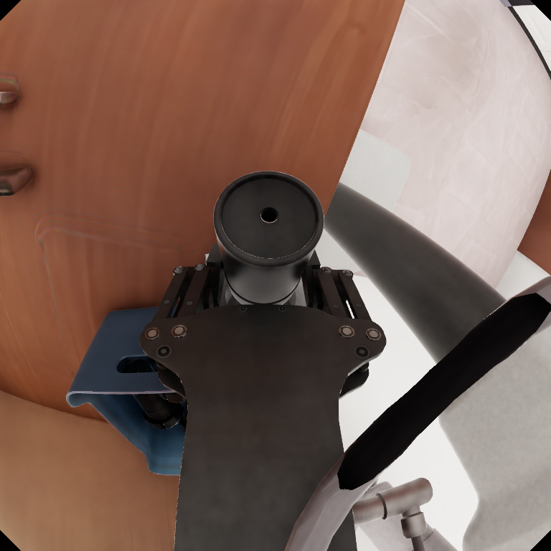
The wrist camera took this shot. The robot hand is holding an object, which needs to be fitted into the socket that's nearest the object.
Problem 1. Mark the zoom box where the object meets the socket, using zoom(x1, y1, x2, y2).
zoom(90, 110, 380, 400)
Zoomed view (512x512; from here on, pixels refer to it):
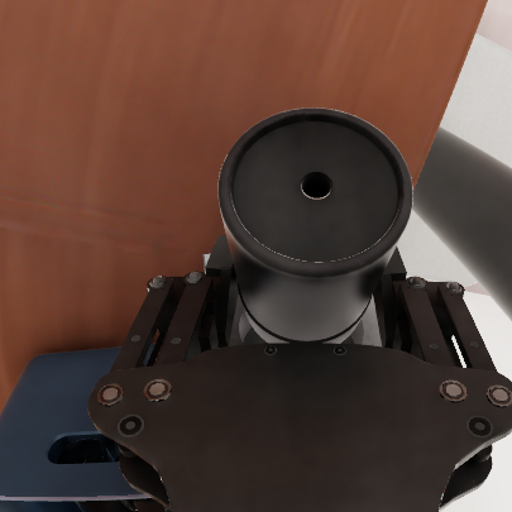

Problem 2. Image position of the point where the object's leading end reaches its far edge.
[309, 238]

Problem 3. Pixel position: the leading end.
[304, 293]

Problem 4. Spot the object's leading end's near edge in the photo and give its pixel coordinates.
[298, 354]

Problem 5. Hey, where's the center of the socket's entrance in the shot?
[301, 325]

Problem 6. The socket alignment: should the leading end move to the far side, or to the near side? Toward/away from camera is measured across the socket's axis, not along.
Near side

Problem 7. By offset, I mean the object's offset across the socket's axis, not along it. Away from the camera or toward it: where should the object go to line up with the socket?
Toward it

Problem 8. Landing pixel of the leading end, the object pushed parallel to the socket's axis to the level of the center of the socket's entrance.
[302, 311]

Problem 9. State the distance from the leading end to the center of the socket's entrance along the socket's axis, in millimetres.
9.3 mm

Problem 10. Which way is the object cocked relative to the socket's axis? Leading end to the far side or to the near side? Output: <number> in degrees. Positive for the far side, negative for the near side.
26.3

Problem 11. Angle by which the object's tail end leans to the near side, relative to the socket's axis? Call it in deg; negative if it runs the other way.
26.3

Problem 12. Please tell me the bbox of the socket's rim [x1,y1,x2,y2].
[239, 281, 363, 378]

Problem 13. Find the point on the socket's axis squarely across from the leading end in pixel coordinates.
[303, 308]
